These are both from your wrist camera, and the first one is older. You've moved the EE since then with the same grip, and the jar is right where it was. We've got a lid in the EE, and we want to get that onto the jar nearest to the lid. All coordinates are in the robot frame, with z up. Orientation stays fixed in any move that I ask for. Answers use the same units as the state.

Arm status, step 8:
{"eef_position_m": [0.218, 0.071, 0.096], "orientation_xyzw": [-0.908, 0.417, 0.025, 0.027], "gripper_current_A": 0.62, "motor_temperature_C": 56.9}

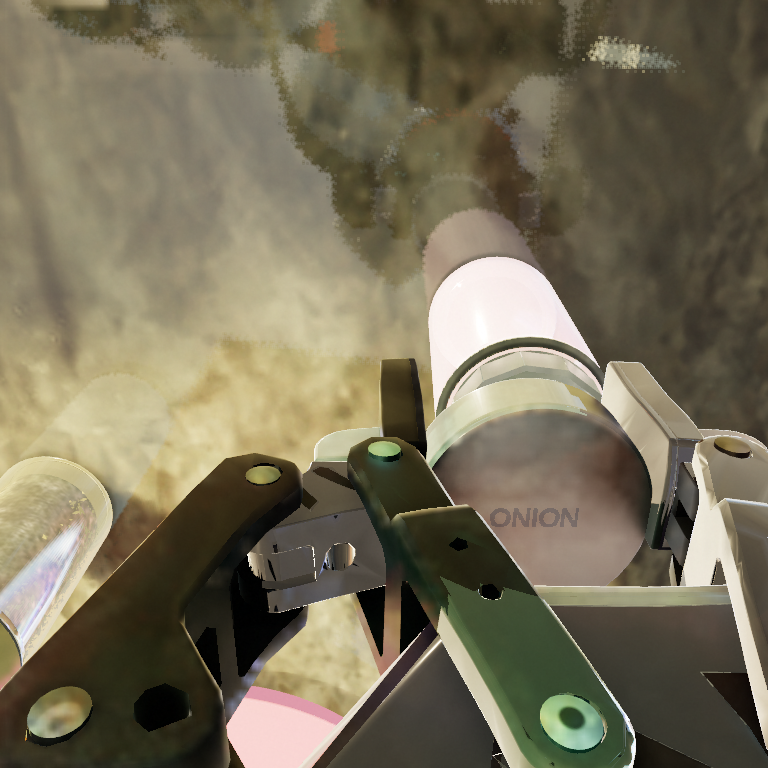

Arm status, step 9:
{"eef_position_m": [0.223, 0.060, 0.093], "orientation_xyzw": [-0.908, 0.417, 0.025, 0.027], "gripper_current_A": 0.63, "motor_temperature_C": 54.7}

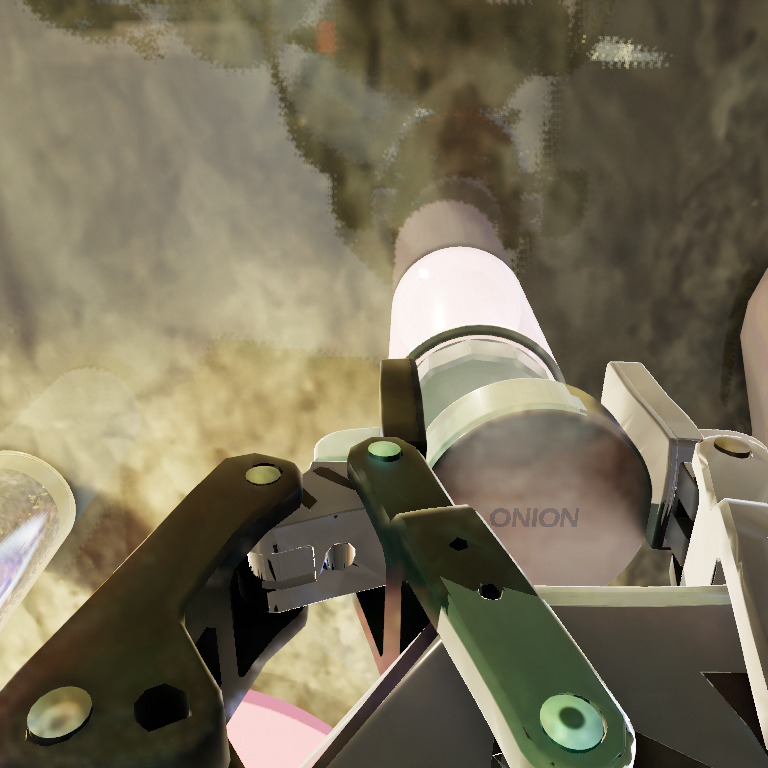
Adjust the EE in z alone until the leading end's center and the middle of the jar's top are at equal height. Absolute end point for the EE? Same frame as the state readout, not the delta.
[0.223, 0.060, 0.067]
